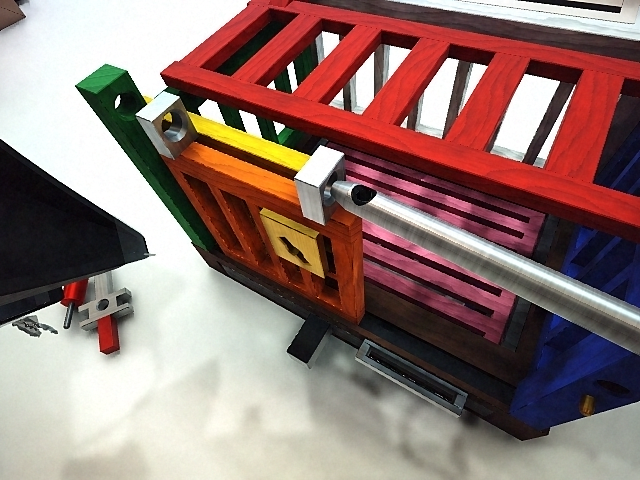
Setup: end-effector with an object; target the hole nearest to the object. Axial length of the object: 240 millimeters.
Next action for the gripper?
Swing the object's back end 4° up in the image and 6° farther from the camera, pivoting on its leading end. Move the object 2.4 mm farther from the camera. Then slide it straight in.
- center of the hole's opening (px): (333, 187)
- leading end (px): (334, 187)
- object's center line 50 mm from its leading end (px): (520, 275)
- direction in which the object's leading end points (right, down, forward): [-0.78, -0.44, 0.45]
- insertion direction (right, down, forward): [-0.85, -0.38, 0.37]
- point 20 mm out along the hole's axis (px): (399, 212)
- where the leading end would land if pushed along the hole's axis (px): (330, 186)
